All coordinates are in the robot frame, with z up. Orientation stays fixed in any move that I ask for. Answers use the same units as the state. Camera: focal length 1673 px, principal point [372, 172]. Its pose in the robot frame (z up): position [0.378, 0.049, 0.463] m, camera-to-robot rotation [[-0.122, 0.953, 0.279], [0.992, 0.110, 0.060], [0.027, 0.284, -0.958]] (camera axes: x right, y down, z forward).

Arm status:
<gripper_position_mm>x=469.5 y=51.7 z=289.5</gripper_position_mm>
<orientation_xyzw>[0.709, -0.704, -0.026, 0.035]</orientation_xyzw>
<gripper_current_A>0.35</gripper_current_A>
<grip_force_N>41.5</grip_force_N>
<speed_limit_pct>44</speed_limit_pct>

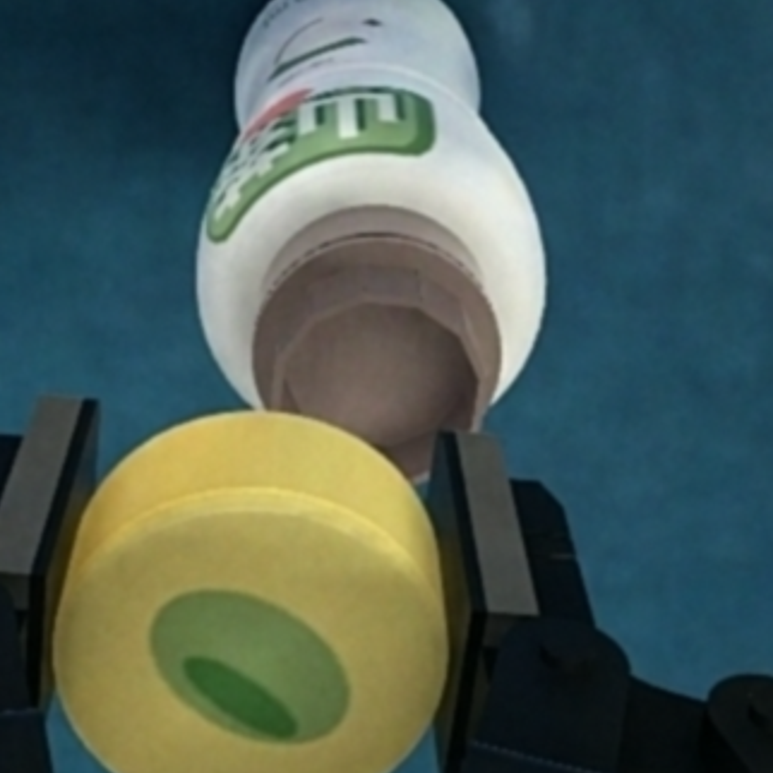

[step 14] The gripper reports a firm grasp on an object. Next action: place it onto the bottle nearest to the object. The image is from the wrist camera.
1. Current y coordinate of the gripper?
51.7 mm

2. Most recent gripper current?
0.35 A

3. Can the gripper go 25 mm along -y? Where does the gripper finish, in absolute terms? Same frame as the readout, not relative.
x=469.5 y=26.7 z=289.5

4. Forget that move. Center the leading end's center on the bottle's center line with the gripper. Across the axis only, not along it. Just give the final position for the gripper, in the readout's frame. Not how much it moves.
x=481.9 y=69.3 z=289.5
